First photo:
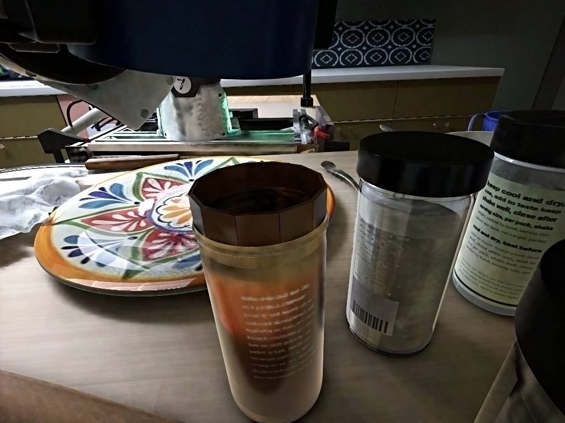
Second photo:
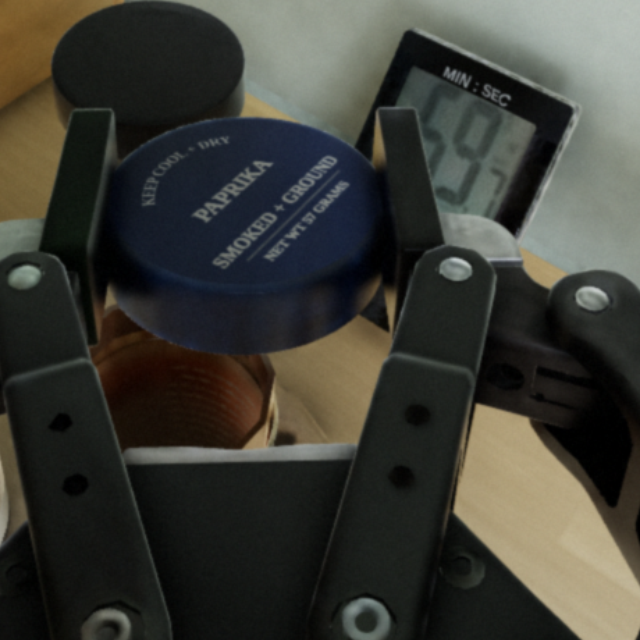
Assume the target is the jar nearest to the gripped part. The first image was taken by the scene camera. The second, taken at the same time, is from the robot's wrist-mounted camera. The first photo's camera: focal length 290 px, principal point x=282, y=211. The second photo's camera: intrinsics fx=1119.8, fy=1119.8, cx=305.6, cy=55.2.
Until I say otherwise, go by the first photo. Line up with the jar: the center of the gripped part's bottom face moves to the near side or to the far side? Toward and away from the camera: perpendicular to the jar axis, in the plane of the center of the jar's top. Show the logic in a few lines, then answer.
The first photo: leading end at x=201, y=55, jar at x=258, y=183
The second photo: leading end at x=245, y=253, jar at x=164, y=380
Let g be the gap along the axis, d the offset away from the first photo's camera, and s the offset to the right in the first photo
s ≈ -11.4 mm
In the first photo it looks 29.5 mm out along the axis: 0.93 g + 0.38 d + 0.02 s = 29.5
In the second photo it looks 20.8 mm out along the axis: 0.55 g - 0.64 d + 0.53 s = 20.8
Solving: g = 36.3 mm, d = -10.7 mm
So: Far side
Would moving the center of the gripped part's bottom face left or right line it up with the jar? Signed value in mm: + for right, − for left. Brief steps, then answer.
Leading end at x=201, y=55, jar at x=258, y=183
Gap along the axis ≈ 36.5 mm
Pushed straight on, it lands at x=222, y=200
Its miss has a component of 37.8 px left
Scale that way ≈ 3.32 px/mm
Offset = 37.8 / 3.32 = 11.4 mm
So: 11.4
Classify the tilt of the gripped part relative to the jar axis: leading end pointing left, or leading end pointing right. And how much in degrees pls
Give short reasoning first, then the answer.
Leading end at x=201, y=55
10 mm back along its center line: x=198, y=1
If it were straight, that would be at x=193, y=1
The difference has a component of 5.6 px right
At about 4.91 px/mm, that's 5.6 / 4.91 = 1.1 mm
Its top leans asin(1.1 / 10) = 6° that way, so its leading end points left
So: Left, 6 degrees
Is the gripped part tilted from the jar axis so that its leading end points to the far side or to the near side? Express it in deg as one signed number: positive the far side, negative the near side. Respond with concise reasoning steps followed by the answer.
If it were straight, the gripped part would be seen about 91° from end-on
It's seen about 83° from end-on
Its top leans 91 - 83 = 8° to the near side, so its leading end points to the far side
So: 8
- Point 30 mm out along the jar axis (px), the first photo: x=250, y=81
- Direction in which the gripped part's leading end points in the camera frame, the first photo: [-0.10, 0.82, 0.56]
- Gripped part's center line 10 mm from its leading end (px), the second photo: x=244, y=209
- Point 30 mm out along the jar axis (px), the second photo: x=160, y=285
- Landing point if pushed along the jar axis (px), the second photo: x=241, y=370
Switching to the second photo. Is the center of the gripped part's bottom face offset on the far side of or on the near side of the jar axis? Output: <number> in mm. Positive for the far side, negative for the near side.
1.6
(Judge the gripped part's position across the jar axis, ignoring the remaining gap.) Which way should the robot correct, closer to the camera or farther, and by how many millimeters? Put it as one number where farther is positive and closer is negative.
-1.6 mm
